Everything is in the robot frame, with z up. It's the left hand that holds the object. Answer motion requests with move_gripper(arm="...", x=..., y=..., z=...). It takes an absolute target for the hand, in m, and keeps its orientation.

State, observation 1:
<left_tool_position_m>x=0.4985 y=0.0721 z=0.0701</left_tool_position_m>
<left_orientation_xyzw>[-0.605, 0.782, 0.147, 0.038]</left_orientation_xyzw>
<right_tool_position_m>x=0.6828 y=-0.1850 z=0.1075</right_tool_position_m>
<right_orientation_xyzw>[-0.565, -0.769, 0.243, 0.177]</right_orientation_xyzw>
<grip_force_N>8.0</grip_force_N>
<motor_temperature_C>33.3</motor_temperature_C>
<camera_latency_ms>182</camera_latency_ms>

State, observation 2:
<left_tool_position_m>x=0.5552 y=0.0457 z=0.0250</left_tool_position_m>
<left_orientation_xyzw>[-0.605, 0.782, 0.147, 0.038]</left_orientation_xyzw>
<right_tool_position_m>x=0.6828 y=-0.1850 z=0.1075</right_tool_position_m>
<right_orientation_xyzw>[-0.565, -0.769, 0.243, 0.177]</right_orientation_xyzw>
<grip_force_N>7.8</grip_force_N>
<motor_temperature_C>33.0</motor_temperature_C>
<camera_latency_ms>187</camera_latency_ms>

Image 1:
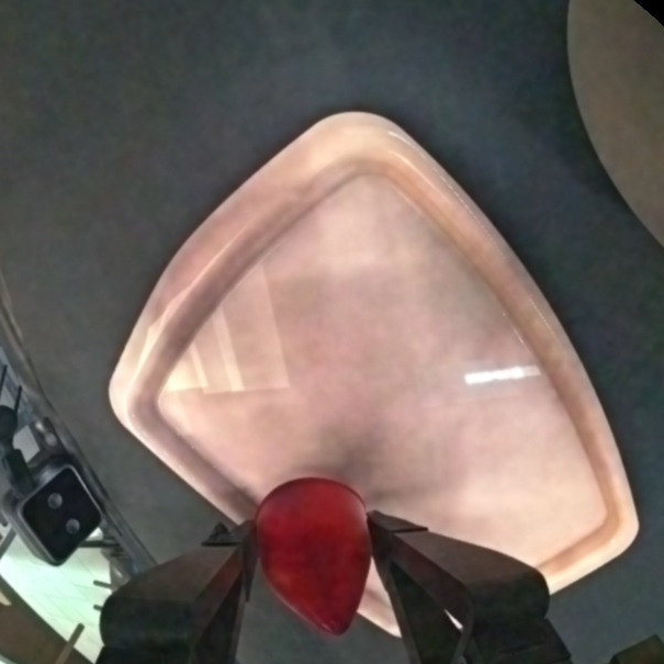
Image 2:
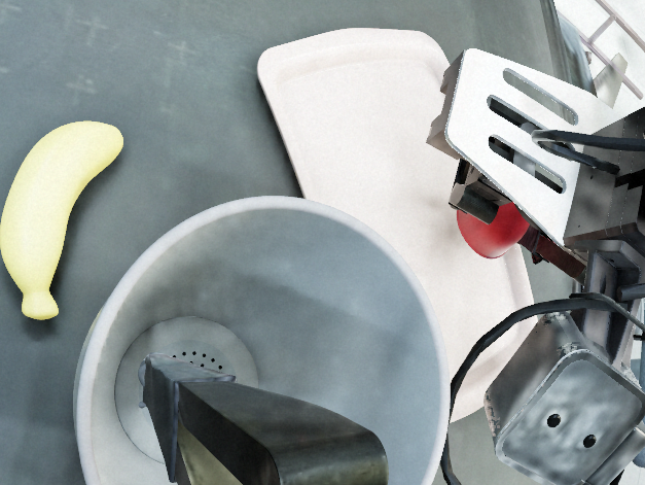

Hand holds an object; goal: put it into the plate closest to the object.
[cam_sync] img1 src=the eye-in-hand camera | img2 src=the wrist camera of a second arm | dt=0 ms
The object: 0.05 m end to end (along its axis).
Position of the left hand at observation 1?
x=0.4985 y=0.0721 z=0.0701

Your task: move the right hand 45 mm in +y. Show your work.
Now at x=0.6828 y=-0.1850 z=0.1075
Move by x=0.0000 y=0.0450 z=0.0000
x: 0.6828 + 0.0000 = 0.6828
y: -0.1850 + 0.0450 = -0.1400
z: 0.1075 + 0.0000 = 0.1075
So: move_gripper(arm="right", x=0.6828, y=-0.1400, z=0.1075)
